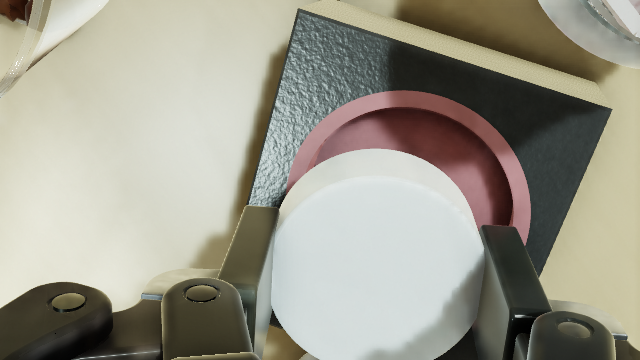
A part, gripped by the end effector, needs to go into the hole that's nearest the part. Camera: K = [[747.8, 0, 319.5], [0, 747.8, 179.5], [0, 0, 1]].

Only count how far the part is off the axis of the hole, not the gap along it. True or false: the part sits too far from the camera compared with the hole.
True
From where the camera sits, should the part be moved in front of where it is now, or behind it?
in front
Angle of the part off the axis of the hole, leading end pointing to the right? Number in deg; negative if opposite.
-11
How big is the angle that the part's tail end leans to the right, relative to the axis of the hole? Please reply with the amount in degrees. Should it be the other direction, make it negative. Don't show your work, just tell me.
+11
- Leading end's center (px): [374, 244]
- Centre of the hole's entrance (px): [403, 211]
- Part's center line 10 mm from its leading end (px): [375, 265]
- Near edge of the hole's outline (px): [443, 114]
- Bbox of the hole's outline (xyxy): [300, 106, 513, 307]
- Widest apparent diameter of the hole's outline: 214 px
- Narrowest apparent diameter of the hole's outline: 198 px
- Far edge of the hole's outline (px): [368, 299]
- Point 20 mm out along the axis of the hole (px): [391, 243]
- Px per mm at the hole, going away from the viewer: 4.0
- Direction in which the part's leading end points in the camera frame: [0.05, -0.35, 0.94]
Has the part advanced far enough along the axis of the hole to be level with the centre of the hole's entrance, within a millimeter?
No
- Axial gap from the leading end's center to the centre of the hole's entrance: 15.9 mm
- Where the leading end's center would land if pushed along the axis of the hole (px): [384, 219]
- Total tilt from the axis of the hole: 11 degrees
